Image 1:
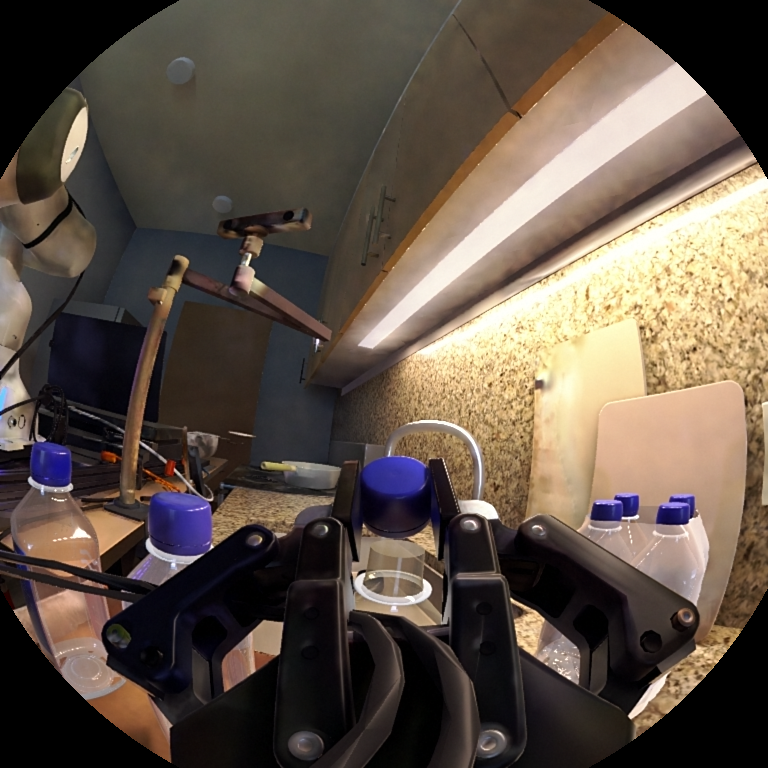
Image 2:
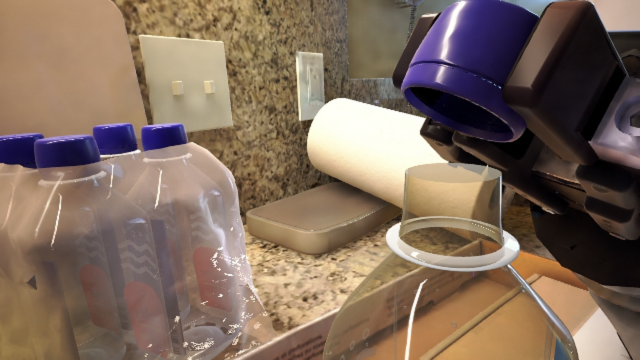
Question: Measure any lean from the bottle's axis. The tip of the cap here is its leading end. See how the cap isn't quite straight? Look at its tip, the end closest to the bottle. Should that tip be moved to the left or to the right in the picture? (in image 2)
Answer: Right

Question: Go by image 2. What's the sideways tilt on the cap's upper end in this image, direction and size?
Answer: Right, 24.5°

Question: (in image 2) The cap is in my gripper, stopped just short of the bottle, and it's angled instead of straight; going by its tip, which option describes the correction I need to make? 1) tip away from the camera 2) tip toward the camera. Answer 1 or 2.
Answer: 1

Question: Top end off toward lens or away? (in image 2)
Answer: away

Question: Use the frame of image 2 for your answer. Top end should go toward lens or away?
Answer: toward

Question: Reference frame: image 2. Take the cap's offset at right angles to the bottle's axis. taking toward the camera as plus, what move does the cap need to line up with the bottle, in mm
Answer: -2.7 mm
